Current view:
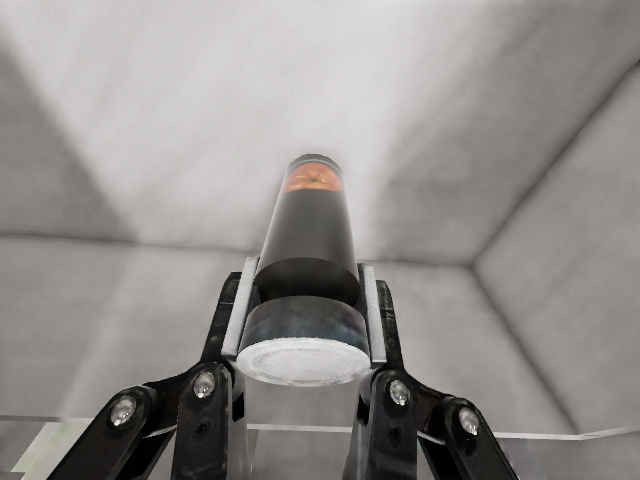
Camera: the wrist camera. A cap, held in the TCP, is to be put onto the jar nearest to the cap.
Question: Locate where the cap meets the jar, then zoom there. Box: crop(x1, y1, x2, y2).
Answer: crop(220, 210, 410, 400)
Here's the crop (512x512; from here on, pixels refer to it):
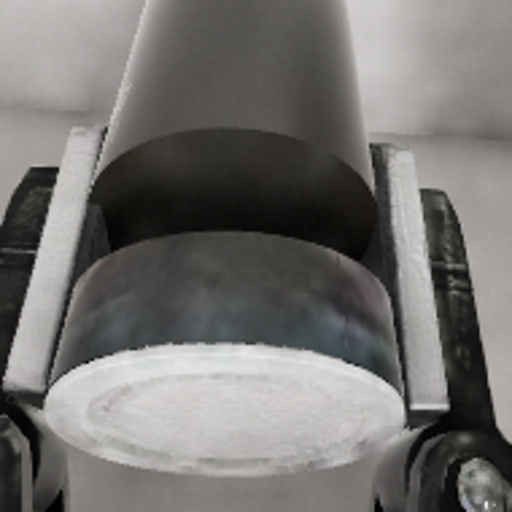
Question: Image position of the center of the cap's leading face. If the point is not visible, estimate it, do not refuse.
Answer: (232, 317)
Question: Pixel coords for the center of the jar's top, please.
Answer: (233, 227)
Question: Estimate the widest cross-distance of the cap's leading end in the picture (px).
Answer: 319 px
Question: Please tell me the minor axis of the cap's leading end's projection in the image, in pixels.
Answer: 146 px
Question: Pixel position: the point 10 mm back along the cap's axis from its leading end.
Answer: (228, 401)
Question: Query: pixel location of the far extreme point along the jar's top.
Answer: (228, 299)
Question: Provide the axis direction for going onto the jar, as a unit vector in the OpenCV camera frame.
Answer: [0.02, -0.67, 0.74]
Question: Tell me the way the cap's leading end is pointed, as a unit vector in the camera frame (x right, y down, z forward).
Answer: [0.00, -0.68, 0.73]
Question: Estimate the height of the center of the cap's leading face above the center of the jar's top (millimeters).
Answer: 11.3 mm
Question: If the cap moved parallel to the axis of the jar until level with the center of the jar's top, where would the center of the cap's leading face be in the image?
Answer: (237, 241)
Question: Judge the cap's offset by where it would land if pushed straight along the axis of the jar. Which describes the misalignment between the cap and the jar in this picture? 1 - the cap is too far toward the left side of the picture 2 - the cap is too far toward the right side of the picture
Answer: 2
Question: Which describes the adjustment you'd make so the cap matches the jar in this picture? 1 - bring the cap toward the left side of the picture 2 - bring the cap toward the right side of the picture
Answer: 1
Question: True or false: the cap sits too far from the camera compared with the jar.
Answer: True
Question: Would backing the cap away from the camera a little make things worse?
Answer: Yes
